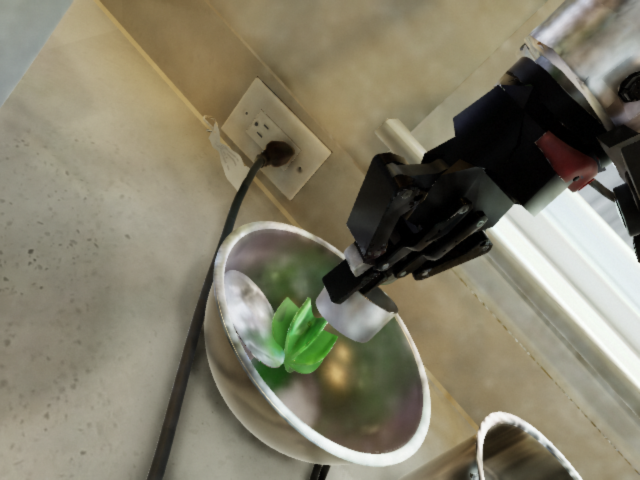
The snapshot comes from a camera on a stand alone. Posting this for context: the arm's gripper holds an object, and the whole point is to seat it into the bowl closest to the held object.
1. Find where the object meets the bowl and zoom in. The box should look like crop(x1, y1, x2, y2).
crop(110, 90, 500, 480)
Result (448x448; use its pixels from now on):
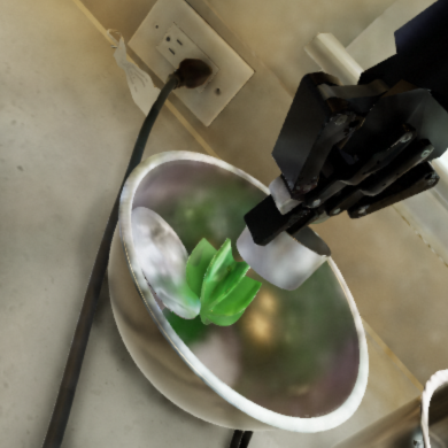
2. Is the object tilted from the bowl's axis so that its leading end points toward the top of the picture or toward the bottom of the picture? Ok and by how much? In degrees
down, 11°
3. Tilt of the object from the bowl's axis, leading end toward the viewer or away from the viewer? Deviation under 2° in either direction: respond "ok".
toward
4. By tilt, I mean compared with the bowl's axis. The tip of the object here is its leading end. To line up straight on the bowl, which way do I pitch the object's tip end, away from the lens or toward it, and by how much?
Away from the lens, 13°
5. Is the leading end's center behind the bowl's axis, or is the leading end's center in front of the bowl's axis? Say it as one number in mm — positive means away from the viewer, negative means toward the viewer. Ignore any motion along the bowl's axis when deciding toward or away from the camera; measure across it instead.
-2
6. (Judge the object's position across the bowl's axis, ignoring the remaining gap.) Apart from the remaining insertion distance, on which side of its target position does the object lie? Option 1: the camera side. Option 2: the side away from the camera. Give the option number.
1
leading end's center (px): (265, 265)
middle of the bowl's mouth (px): (257, 270)
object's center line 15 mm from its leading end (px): (280, 247)
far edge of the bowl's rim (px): (306, 230)
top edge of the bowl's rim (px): (167, 158)
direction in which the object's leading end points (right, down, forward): [-0.59, 0.79, 0.20]
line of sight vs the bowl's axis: 58°
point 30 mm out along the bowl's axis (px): (289, 243)
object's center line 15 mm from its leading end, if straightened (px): (282, 251)
